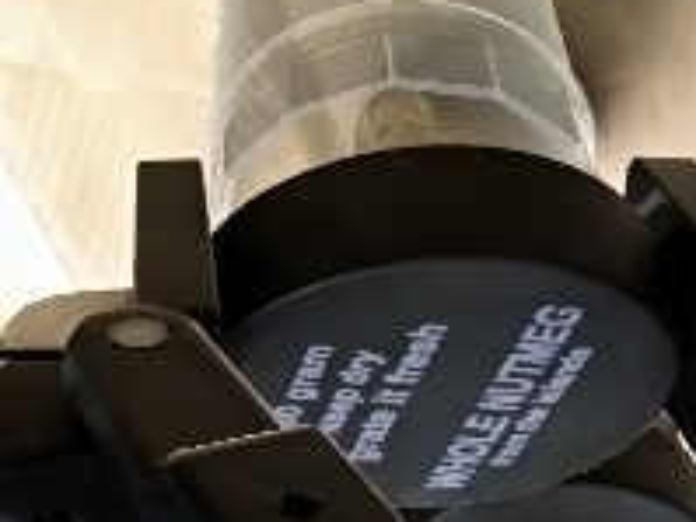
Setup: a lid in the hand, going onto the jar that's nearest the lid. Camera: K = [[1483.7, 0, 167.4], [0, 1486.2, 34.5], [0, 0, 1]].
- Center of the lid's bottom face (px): (418, 289)
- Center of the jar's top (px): (407, 235)
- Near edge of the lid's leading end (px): (400, 144)
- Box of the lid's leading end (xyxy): [188, 142, 653, 406]
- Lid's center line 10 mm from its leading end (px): (430, 370)
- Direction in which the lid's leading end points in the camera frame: [0.00, -0.73, 0.69]
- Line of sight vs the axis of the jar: 42.5°
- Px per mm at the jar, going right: 8.9
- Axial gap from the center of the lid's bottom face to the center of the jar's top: 8.3 mm
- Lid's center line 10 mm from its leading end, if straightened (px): (427, 358)
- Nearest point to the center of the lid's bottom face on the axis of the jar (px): (414, 287)
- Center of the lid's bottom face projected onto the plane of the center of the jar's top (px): (411, 237)

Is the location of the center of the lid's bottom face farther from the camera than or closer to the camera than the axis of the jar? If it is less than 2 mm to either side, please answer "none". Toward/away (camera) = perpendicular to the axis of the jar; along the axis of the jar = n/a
none

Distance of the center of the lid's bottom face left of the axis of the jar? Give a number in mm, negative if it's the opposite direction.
-0.4

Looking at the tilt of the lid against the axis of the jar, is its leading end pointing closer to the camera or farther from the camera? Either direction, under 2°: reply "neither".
Closer

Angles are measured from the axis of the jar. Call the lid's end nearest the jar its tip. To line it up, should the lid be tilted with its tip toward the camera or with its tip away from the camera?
Tilt it 12.4° with its tip away from the camera.

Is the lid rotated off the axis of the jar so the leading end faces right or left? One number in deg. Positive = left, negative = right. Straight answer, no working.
0.5
